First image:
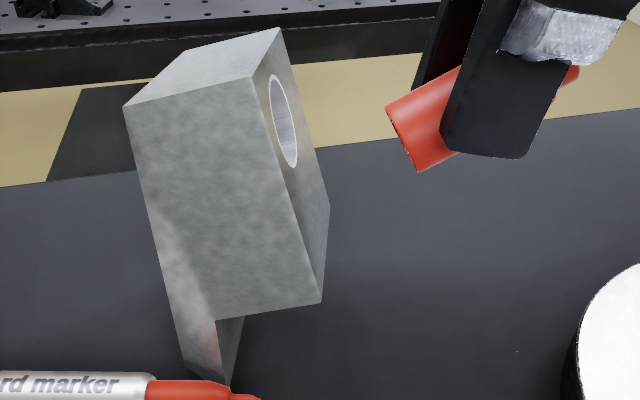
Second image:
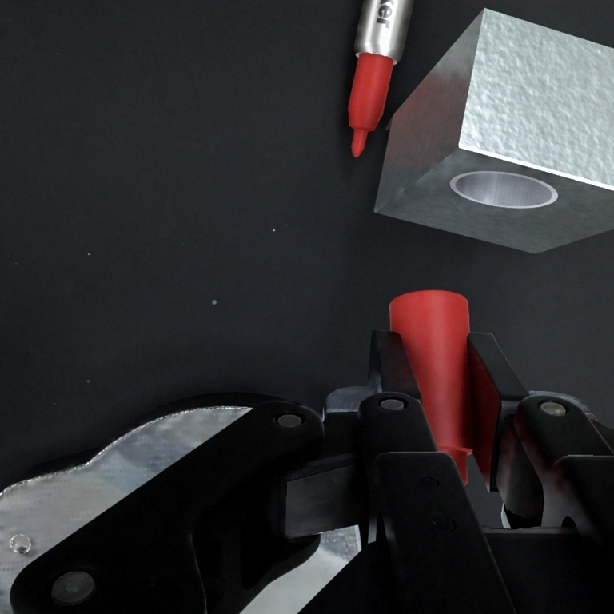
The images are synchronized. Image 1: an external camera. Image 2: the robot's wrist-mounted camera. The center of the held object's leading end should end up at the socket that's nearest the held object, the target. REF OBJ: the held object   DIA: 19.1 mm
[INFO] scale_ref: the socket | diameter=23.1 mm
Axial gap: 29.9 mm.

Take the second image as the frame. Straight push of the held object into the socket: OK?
Not yet. Swing the held object's back end 13 deg to the left and 10 deg away from the viewer, pivoting on its leading end. Shift the held object 12.7 mm to the right and 3.7 mm toward the viewer. Then slide it straight in.
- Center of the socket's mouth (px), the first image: (283, 121)
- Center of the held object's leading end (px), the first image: (400, 140)
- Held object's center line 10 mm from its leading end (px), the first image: (436, 121)
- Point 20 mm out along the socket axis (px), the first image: (355, 105)
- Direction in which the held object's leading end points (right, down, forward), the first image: [-0.88, 0.46, 0.15]
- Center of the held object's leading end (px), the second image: (428, 303)
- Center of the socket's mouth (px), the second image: (502, 190)
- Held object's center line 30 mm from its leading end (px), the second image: (433, 424)
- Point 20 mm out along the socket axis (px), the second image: (488, 269)
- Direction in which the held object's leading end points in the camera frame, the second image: [0.02, -0.94, 0.33]
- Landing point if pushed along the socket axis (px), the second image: (450, 188)
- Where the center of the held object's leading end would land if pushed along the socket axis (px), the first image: (287, 163)
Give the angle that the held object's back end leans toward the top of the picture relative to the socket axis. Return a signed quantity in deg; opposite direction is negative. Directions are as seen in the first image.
+16
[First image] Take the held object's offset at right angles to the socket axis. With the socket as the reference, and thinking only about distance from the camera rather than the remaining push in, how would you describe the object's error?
Closer to the camera than the target
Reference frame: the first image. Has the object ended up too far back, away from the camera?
No
